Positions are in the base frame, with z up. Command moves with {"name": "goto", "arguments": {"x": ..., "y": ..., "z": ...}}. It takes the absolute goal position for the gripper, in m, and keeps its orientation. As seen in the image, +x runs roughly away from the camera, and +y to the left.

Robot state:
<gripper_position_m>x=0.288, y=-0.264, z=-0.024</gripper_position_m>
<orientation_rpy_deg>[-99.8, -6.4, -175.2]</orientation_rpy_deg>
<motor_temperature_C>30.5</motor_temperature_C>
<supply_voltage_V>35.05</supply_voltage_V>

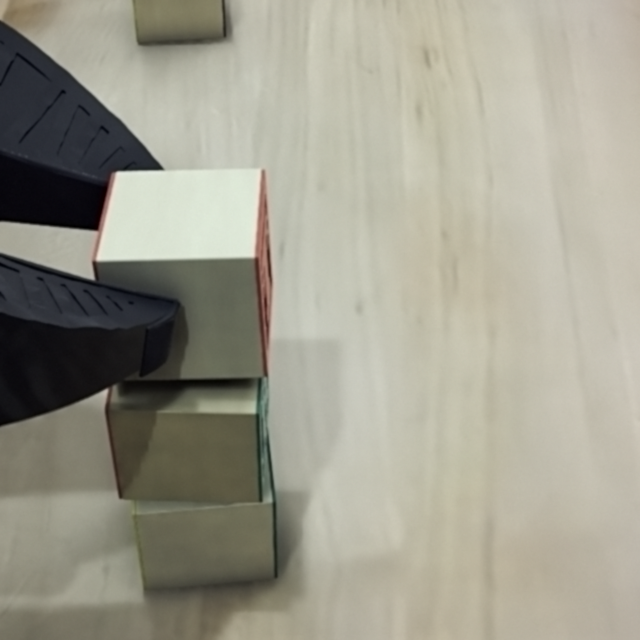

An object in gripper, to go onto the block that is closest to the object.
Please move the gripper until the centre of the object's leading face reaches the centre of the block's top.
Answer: {"name": "goto", "arguments": {"x": 0.284, "y": -0.263, "z": -0.027}}
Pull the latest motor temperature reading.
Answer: 30.5 C
